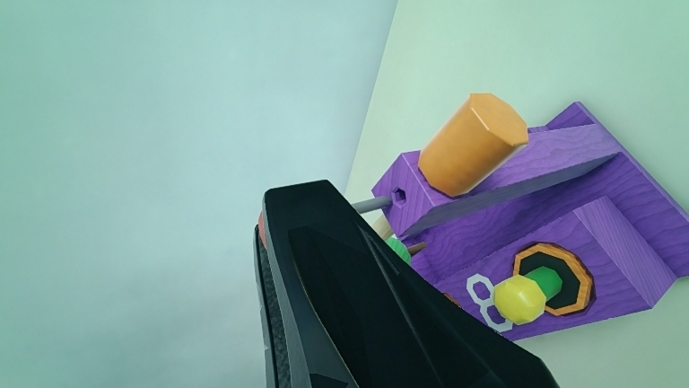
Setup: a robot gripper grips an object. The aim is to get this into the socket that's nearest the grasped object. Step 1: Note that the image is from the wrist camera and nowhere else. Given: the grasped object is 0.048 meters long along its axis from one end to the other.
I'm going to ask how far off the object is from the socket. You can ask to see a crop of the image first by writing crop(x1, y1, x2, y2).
crop(320, 130, 420, 230)
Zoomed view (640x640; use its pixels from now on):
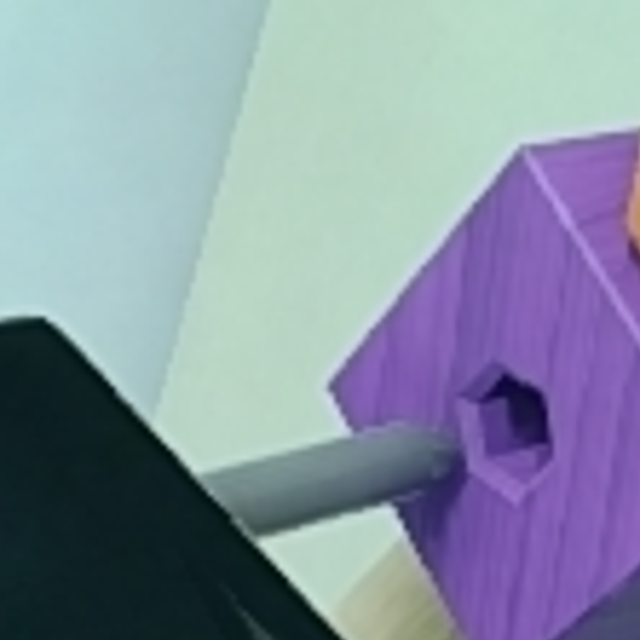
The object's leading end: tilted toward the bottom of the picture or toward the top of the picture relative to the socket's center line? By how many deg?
up, 1°
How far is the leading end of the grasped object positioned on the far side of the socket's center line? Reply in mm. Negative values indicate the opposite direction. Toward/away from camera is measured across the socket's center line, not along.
4.4
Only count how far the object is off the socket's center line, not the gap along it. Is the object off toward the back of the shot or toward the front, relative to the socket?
Toward the back
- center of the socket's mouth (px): [504, 432]
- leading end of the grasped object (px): [449, 448]
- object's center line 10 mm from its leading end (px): [312, 484]
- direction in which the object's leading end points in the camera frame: [0.83, -0.19, 0.53]
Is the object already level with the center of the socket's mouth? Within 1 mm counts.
yes
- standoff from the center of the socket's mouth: 0.5 mm
